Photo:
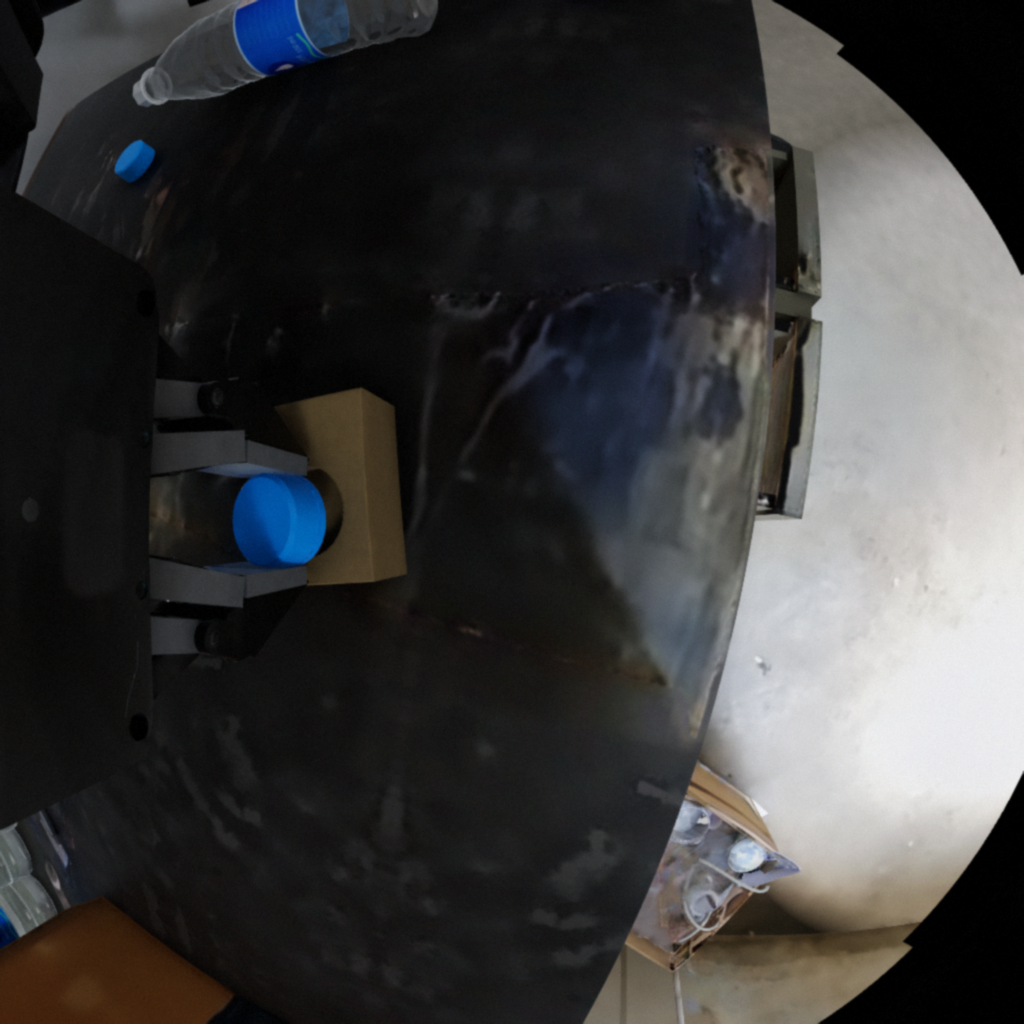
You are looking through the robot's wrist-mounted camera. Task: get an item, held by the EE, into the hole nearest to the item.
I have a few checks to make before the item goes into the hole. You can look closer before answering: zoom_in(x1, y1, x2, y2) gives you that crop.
zoom_in(210, 430, 380, 600)
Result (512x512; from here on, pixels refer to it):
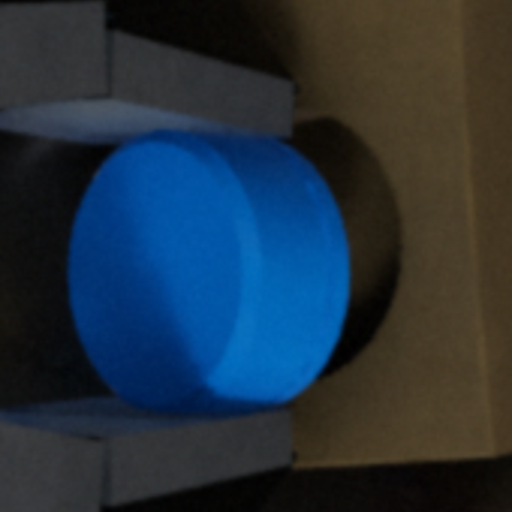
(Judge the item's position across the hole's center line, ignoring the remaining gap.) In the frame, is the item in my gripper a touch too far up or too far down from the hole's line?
down
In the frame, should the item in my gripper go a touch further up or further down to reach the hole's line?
up
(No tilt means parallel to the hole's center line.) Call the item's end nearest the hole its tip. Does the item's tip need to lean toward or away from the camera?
It needs to lean away from the camera.
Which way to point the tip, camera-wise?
Away from the camera.
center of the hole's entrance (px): (283, 246)
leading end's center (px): (249, 272)
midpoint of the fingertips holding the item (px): (183, 272)
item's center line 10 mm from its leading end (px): (186, 273)
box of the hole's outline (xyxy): [176, 108, 401, 384]
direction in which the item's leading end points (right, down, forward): [0.31, 0.01, 0.95]
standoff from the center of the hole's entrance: 7 mm
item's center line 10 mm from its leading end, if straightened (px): (197, 270)
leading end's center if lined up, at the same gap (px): (250, 244)
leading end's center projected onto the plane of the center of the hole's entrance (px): (282, 273)
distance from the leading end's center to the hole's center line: 3 mm
